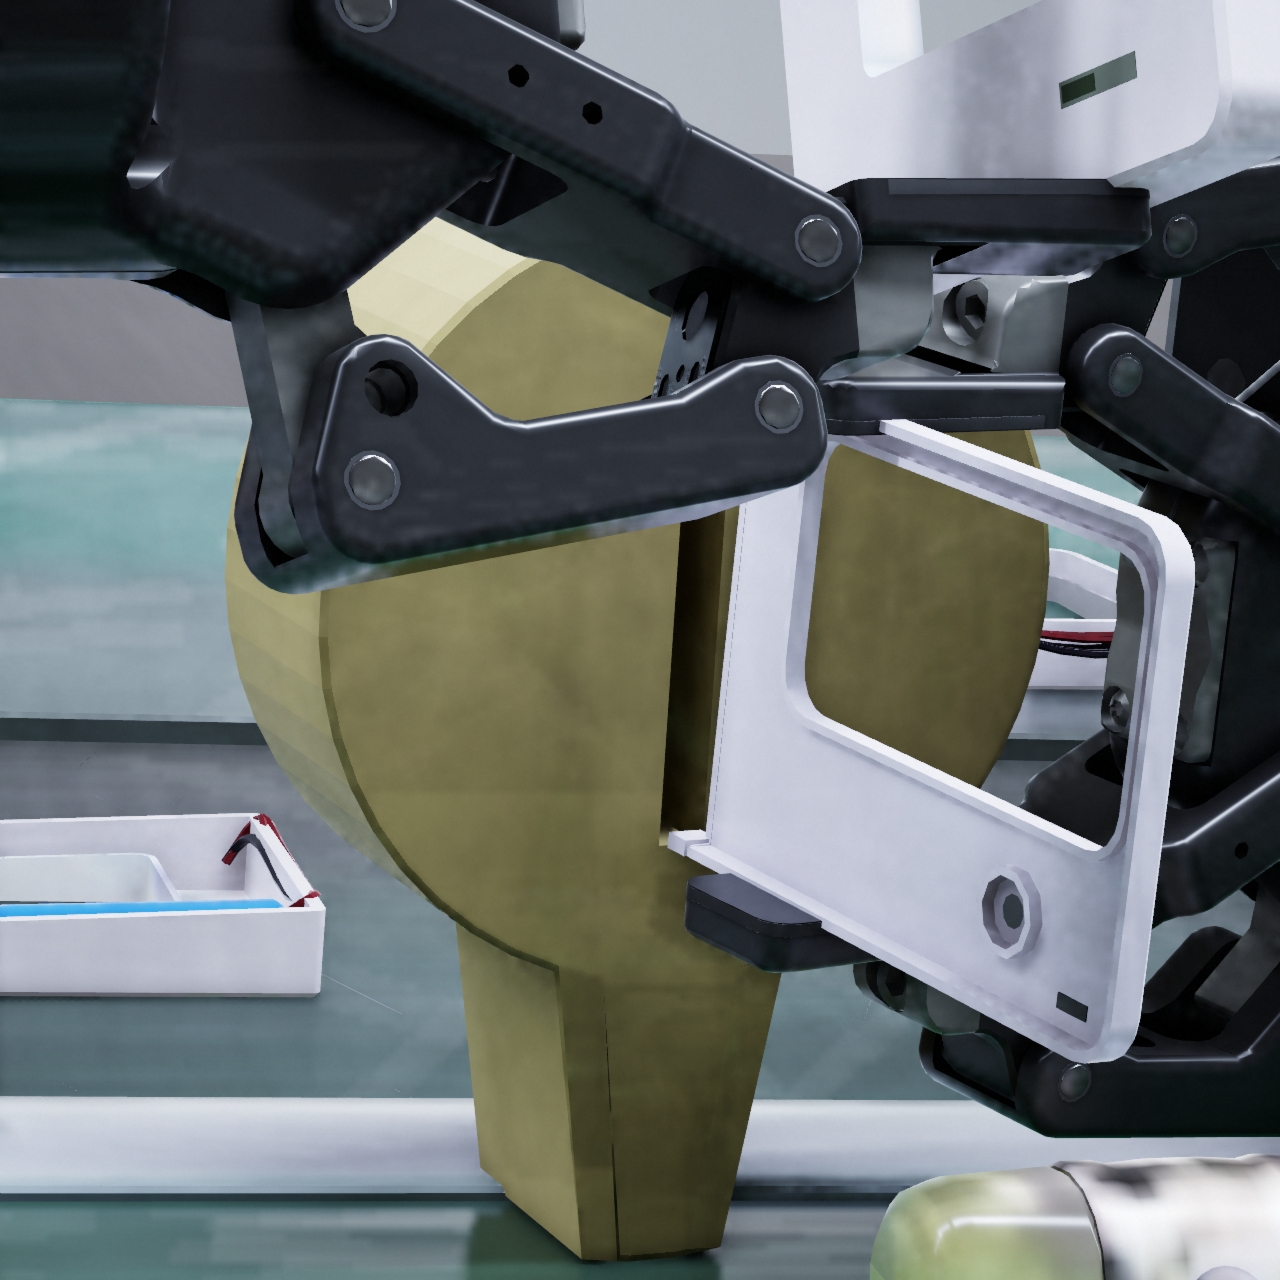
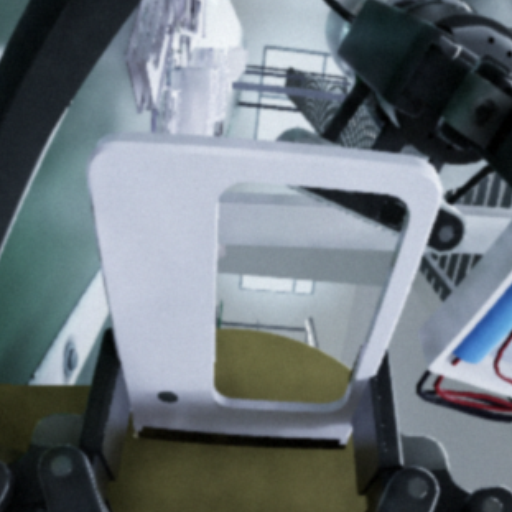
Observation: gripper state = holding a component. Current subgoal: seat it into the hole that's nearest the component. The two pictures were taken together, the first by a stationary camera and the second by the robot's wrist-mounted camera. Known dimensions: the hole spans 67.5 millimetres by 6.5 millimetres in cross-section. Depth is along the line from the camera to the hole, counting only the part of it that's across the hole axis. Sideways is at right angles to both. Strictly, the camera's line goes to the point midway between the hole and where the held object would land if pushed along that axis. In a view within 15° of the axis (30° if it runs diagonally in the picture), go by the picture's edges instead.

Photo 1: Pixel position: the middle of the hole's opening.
[697, 600]
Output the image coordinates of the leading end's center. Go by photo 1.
[708, 606]
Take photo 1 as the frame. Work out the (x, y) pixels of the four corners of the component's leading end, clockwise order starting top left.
[717, 360], [749, 360], [699, 845], [667, 847]
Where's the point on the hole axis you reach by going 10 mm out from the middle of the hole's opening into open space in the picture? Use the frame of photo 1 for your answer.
[728, 616]
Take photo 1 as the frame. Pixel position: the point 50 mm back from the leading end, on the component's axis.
[919, 701]
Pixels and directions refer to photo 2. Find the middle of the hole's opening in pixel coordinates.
[240, 438]
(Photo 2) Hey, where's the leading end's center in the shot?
[241, 433]
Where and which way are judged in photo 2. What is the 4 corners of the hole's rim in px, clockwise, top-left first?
[136, 421], [343, 433], [345, 449], [133, 437]
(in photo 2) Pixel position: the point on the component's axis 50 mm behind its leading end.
[250, 330]
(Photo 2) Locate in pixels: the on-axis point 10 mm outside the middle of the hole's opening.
[243, 419]
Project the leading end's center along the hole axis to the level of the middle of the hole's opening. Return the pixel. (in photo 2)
[240, 438]
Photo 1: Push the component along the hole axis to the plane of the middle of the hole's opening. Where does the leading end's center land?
[698, 601]
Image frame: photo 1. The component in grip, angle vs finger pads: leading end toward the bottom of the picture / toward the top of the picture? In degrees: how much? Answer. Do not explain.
Up, 0.2°
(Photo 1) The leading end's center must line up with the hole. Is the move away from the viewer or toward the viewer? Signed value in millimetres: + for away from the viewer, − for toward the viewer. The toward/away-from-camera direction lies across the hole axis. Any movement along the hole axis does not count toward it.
-0.3
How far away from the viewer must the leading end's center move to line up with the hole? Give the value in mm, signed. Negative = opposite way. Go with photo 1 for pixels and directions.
-0.3
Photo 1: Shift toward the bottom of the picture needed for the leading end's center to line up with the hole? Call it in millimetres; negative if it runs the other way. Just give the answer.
0.0
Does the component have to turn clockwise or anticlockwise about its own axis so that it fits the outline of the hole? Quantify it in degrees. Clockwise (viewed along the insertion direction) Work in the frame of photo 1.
Anticlockwise, 1.4°
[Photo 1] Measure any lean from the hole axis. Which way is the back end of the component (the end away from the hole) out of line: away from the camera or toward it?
Away from the camera
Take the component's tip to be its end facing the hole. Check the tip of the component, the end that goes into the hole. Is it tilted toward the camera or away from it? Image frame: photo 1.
Toward the camera
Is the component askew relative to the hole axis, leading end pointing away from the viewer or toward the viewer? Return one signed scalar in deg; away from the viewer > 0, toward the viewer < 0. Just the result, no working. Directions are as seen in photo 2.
7.3
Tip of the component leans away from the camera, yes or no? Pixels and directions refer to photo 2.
Yes
